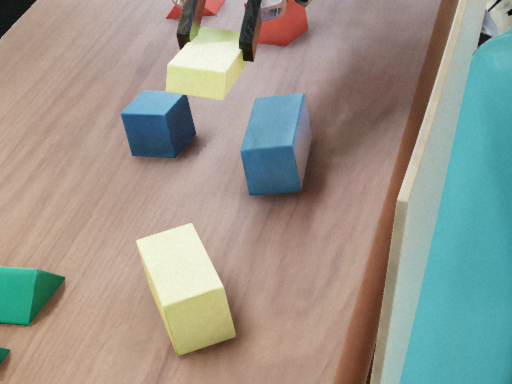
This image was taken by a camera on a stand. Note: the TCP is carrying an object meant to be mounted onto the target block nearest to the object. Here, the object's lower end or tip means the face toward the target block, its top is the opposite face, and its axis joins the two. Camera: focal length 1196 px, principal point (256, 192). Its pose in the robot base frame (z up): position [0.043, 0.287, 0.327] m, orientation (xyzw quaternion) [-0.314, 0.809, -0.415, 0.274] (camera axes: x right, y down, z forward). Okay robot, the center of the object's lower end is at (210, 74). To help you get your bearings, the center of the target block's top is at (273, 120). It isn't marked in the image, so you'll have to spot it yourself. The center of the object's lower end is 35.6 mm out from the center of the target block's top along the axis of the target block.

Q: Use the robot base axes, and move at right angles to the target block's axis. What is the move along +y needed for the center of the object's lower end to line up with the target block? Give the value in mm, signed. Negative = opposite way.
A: -24.0
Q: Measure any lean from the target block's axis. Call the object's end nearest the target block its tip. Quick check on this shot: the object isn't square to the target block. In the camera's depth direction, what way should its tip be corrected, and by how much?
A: Away from the camera, 9°
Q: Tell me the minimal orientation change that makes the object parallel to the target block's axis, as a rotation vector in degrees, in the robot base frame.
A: [-19, 3, 0]
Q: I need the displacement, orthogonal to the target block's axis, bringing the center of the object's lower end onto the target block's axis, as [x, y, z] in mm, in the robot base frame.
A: [-13.7, -24.0, 0.0]
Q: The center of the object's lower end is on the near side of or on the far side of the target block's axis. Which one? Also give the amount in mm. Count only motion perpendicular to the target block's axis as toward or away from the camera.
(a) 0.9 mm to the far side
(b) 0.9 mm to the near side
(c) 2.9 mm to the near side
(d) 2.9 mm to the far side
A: c
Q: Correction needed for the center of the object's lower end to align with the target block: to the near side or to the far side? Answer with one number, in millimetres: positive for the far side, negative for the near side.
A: 2.9
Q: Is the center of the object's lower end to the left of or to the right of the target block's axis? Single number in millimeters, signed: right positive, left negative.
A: -27.5
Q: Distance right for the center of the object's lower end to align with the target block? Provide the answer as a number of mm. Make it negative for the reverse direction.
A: 27.5
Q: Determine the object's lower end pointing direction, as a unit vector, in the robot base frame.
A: [0.05, 0.33, -0.94]
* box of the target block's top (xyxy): [238, 92, 305, 150]
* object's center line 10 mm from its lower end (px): (212, 56)
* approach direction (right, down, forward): [0.18, 0.84, 0.51]
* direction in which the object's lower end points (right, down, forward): [-0.10, 0.93, 0.35]
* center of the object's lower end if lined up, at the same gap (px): (261, 61)
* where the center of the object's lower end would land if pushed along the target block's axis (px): (224, 133)
